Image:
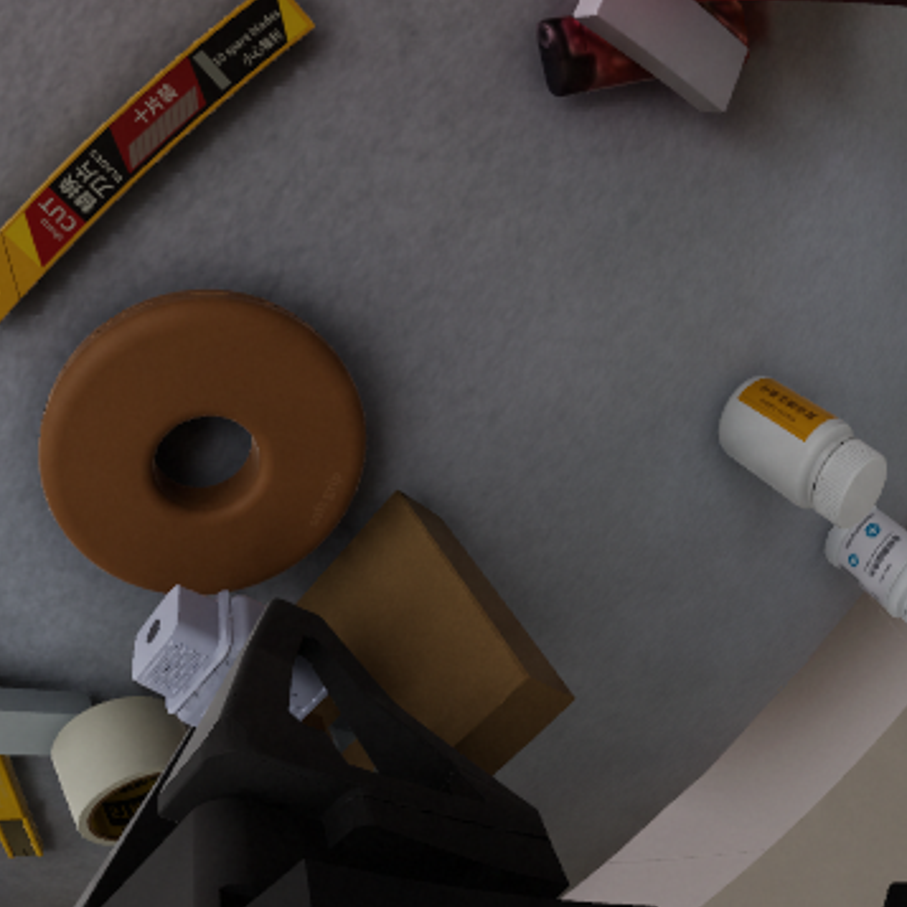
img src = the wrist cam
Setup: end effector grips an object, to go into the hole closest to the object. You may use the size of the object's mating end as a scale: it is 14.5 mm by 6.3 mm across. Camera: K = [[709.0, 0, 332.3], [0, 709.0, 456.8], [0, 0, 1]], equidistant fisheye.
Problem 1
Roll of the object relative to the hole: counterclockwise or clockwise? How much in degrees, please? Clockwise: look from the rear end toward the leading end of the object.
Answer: 4 degrees clockwise
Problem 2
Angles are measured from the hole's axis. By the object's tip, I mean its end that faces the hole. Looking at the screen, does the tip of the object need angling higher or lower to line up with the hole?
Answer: Higher
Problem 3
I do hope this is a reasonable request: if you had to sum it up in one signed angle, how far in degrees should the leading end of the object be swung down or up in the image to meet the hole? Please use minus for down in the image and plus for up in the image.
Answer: +2°
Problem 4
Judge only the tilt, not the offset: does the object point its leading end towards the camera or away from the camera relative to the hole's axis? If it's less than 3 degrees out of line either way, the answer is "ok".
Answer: towards
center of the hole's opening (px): [356, 718]
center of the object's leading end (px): [338, 712]
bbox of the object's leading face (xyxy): [319, 687, 357, 736]
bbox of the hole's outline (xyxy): [331, 685, 384, 751]
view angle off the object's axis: 57 degrees
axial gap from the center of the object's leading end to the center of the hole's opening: 6.4 mm
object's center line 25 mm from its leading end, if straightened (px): [263, 684]
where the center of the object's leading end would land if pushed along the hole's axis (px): [355, 718]
